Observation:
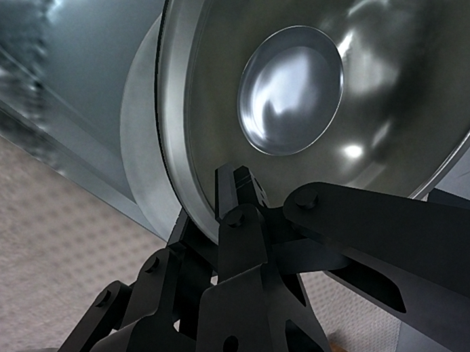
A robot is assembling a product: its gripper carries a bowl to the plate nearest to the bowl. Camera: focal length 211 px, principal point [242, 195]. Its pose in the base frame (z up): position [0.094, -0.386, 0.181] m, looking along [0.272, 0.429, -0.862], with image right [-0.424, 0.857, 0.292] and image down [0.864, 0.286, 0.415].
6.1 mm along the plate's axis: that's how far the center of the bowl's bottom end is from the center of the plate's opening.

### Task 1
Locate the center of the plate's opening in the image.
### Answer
[284, 157]
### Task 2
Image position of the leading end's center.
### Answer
[291, 100]
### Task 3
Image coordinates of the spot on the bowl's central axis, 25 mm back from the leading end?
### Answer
[319, 110]
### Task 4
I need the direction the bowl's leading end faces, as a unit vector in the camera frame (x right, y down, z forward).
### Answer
[-0.32, -0.54, 0.78]
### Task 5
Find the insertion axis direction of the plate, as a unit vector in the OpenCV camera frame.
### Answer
[-0.29, -0.41, 0.86]
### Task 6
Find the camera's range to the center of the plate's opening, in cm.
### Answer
13.9 cm
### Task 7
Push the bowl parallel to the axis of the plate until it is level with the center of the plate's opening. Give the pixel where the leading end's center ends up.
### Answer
[286, 99]
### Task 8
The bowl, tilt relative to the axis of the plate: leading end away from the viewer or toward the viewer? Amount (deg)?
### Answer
4 degrees toward
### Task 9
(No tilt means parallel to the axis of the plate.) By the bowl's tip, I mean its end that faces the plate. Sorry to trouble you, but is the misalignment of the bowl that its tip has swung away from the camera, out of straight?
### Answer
No
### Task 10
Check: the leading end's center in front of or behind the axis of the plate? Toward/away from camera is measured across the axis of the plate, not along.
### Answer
in front
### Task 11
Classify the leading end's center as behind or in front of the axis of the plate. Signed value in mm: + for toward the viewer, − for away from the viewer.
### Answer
11.8
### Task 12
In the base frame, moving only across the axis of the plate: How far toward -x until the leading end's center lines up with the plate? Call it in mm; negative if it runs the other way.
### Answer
-29.0
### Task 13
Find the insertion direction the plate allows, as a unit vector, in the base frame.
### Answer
[0.00, 0.00, -1.00]
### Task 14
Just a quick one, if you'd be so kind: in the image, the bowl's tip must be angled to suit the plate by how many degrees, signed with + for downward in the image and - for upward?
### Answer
+8°
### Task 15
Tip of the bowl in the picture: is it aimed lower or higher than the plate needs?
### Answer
higher
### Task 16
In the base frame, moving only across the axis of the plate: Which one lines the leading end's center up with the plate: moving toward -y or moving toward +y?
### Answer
+y
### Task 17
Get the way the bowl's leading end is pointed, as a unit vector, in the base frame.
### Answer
[-0.12, -0.09, -0.99]
